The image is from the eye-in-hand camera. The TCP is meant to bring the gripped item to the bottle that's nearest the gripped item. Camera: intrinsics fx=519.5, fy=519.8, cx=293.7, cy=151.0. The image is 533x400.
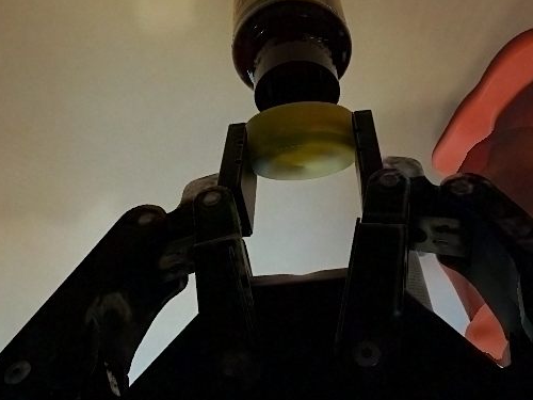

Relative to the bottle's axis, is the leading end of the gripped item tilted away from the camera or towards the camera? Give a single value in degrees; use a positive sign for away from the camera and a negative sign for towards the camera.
-23
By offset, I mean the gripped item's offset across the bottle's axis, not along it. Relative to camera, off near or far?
Far
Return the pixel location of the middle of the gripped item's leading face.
x=299, y=126
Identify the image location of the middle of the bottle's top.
x=297, y=95
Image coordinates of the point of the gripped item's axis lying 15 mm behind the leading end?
x=303, y=165
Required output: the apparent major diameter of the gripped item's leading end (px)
110 px
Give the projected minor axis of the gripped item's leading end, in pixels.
44 px
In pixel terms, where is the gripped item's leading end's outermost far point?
x=301, y=146
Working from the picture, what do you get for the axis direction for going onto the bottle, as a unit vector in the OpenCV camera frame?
[-0.07, -0.72, 0.69]
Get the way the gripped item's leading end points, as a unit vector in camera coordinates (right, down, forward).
[-0.10, -0.93, 0.36]
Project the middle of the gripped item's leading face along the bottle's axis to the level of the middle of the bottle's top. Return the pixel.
x=296, y=99
